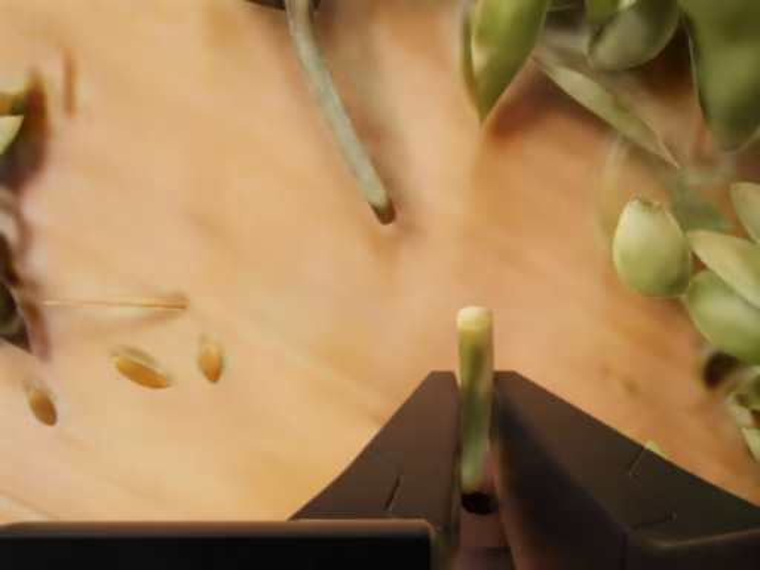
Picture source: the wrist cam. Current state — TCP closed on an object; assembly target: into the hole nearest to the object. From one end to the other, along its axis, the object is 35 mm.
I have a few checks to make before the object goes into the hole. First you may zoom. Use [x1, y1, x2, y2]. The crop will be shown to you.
[280, 280, 540, 540]
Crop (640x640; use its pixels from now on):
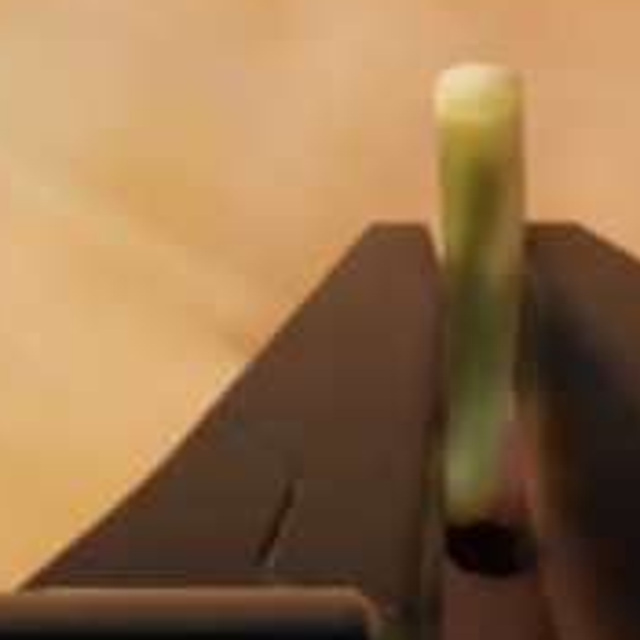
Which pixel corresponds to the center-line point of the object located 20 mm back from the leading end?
(469, 275)
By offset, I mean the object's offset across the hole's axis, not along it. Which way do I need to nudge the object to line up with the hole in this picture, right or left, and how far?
Right, 2.7 mm
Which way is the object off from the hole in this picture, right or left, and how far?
Left, 2.7 mm
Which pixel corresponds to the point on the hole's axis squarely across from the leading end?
(493, 528)
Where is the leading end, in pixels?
(456, 497)
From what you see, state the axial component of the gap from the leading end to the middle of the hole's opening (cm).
0.17
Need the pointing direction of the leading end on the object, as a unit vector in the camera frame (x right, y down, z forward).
[0.02, 0.86, 0.51]
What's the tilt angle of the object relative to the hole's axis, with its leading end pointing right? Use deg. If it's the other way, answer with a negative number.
1
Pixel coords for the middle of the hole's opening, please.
(491, 549)
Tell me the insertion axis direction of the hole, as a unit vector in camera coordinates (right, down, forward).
[-0.04, 0.95, 0.30]
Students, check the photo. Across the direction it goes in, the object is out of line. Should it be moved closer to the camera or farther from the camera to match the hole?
Closer
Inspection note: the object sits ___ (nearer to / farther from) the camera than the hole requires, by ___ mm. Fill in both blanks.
Farther from, 2.9 mm
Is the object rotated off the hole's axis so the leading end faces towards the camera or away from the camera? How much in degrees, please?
13° away
